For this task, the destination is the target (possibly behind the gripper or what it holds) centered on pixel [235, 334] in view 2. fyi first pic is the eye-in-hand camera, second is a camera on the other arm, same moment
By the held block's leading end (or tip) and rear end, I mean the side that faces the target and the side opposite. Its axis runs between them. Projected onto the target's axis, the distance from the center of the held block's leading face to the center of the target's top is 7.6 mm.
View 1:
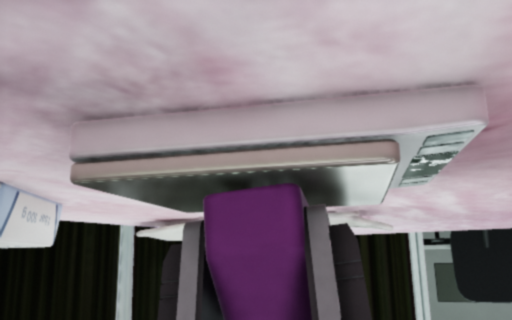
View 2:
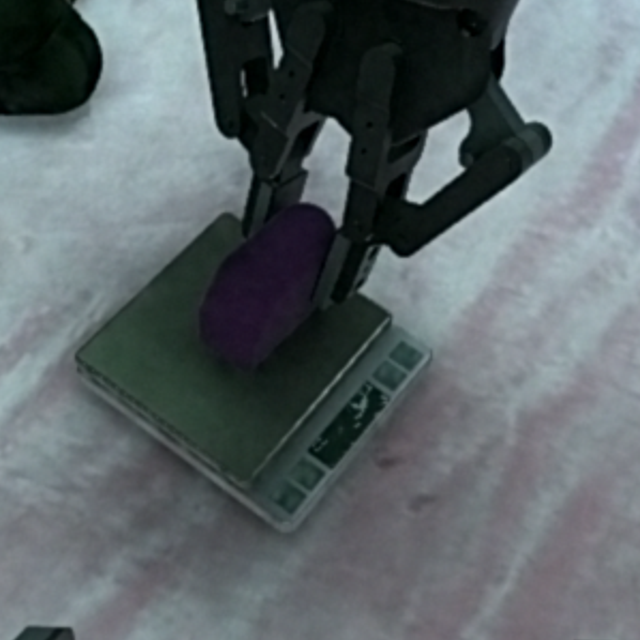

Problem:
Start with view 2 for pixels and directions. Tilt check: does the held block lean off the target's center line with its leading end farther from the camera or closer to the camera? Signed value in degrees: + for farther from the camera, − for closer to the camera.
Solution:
-1

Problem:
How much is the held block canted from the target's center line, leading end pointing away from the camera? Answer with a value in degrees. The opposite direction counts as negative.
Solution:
-1

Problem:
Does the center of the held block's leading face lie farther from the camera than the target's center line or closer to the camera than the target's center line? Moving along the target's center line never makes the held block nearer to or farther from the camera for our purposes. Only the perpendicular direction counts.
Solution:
farther

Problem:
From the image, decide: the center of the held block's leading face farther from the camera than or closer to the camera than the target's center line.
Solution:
farther

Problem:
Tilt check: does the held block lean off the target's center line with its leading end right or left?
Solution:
left
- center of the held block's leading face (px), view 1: [269, 212]
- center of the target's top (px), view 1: [258, 196]
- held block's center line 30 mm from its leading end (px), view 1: [278, 306]
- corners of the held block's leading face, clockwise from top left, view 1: [198, 195], [298, 180], [318, 224], [250, 232]
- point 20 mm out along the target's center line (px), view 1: [259, 251]
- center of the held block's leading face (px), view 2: [271, 307]
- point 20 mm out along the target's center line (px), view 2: [230, 306]
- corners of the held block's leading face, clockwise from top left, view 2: [193, 335], [293, 245], [343, 281], [246, 376]
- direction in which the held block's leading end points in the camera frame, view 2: [-0.14, 0.44, 0.89]
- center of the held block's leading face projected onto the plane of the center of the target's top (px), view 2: [272, 318]
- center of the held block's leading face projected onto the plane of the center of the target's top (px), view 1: [268, 189]
